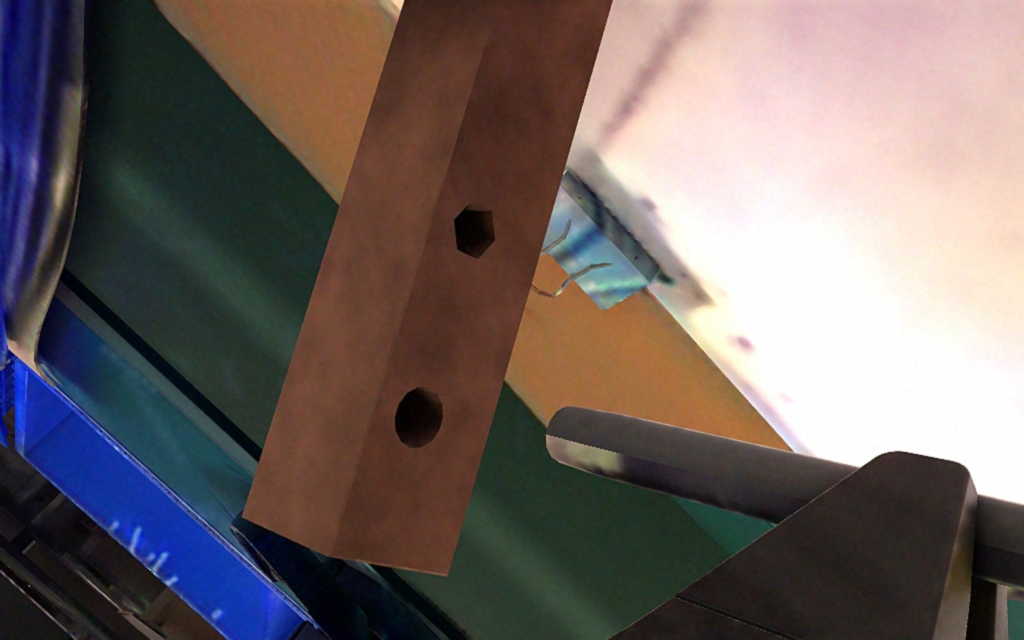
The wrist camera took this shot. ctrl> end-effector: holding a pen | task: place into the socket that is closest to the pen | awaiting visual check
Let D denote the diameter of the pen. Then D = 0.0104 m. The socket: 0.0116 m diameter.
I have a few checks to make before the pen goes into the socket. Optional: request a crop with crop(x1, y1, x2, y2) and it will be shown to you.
crop(360, 150, 830, 620)
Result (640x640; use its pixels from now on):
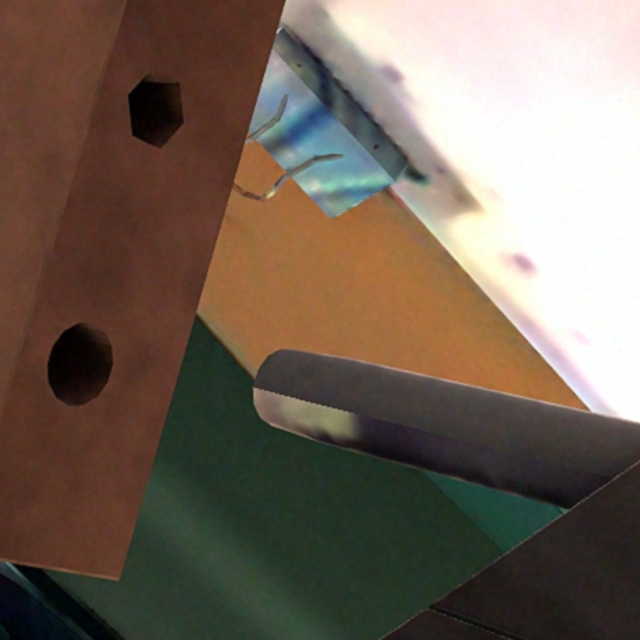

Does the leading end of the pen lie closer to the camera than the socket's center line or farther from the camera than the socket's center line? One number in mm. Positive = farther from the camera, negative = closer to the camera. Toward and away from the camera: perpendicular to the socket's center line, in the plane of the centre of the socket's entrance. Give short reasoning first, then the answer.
Leading end at (275, 385), socket at (80, 364)
Gap along the axis ≈ 32.4 mm
Pushed straight in, it lands at (104, 343)
Its miss has a component of 17.4 px farther from the camera
Scale that way ≈ 5.51 px/mm
Offset = 17.4 / 5.51 = 3.2 mm
Final answer: 3.2

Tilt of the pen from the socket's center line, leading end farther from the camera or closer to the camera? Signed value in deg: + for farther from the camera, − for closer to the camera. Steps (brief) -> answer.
If it were straight, the pen would be seen about 48° from end-on
It's seen about 44° from end-on
Its rear end leans 48 - 44 = 4° closer to the camera, so its leading end points farther from the camera
Final answer: 4
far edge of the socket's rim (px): (111, 371)
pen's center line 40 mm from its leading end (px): (544, 451)
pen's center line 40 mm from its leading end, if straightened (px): (560, 456)
